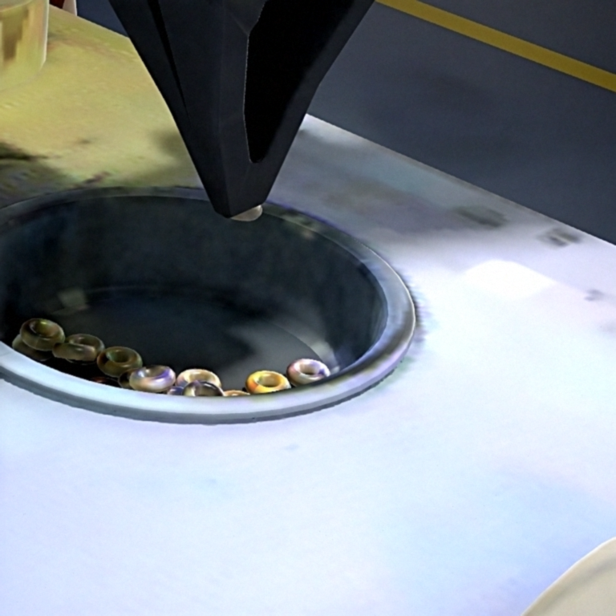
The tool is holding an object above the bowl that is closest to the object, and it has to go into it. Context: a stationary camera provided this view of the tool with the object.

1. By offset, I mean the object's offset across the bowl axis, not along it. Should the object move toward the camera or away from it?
toward

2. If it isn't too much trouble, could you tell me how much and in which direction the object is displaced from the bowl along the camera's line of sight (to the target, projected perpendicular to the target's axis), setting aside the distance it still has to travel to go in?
12.9 mm away from the camera

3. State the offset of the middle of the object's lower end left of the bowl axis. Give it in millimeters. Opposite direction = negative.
-13.1

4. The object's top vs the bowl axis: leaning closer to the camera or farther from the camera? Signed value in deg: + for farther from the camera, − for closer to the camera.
+6

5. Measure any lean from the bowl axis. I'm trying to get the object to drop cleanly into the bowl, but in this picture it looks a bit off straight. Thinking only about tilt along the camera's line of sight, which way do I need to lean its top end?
Toward the camera

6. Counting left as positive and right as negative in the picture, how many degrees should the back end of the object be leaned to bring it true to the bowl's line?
5°

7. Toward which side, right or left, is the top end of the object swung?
right
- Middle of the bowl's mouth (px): (176, 286)
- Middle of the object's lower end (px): (238, 213)
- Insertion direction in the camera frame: [-0.11, 0.88, 0.46]
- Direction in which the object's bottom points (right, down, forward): [-0.20, 0.91, 0.36]
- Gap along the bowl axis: 15.1 mm
